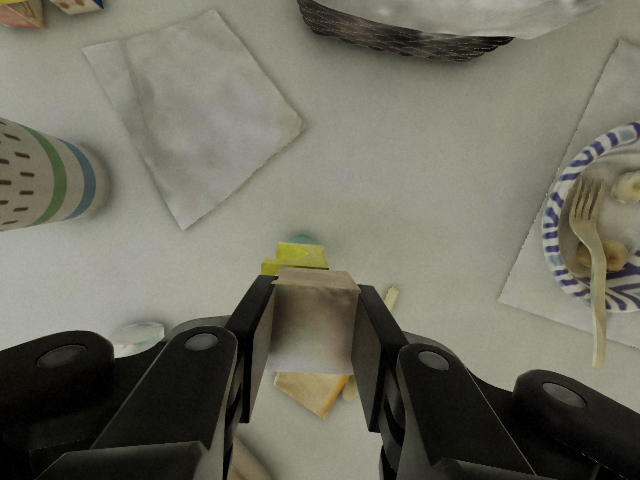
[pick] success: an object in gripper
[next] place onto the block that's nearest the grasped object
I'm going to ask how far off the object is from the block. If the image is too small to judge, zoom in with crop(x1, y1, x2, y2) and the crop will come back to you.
crop(240, 210, 420, 390)
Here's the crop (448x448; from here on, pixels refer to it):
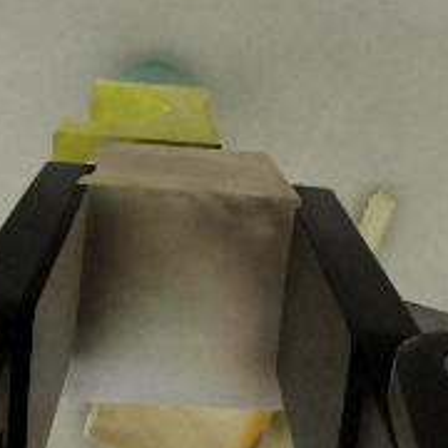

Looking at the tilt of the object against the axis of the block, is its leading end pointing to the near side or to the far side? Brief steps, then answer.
If it were straight, the object would be seen about 22° from end-on
It's seen about 18° from end-on
Its back end leans 22 - 18 = 4° to the near side, so its leading end points to the far side
So: far side

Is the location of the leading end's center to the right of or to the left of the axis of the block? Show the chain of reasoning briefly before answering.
Leading end at (177, 228), block at (132, 219)
Gap along the axis ≈ 4.1 mm
Pushed straight on, it lands at (177, 219)
Its miss has a component of 45.1 px right
Scale that way ≈ 5.69 px/mm
Offset = 45.1 / 5.69 = 7.9 mm
So: right
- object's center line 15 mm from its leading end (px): (179, 261)
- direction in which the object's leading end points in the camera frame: [-0.04, -0.08, 1.00]
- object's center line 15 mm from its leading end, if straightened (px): (178, 267)
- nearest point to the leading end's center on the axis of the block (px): (130, 228)
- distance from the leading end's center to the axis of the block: 8.0 mm
